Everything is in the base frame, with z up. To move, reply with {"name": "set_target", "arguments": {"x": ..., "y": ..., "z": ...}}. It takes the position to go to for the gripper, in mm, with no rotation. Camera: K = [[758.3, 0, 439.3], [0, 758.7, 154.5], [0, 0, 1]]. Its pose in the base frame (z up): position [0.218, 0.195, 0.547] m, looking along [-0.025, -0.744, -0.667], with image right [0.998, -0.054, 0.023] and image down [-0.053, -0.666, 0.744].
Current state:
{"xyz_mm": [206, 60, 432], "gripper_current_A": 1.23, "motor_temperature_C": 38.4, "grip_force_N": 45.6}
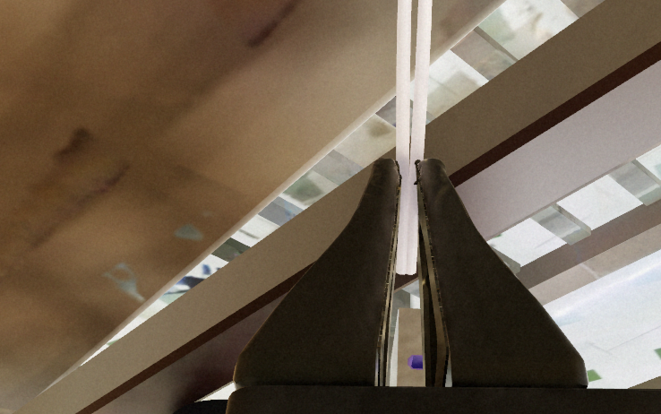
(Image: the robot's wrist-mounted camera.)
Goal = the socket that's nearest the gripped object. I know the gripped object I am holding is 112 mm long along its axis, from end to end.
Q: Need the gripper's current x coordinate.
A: 206
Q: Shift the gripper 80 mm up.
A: {"name": "set_target", "arguments": {"x": 206, "y": 60, "z": 512}}
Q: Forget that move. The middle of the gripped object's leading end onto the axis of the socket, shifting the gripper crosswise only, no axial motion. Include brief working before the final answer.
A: Now at [206, 60, 432]
Move by [8, -1, 0]
x: 206 + 8 = 214
y: 60 - 1 = 59
z: 432 + 0 = 432
Final answer: {"name": "set_target", "arguments": {"x": 214, "y": 59, "z": 432}}
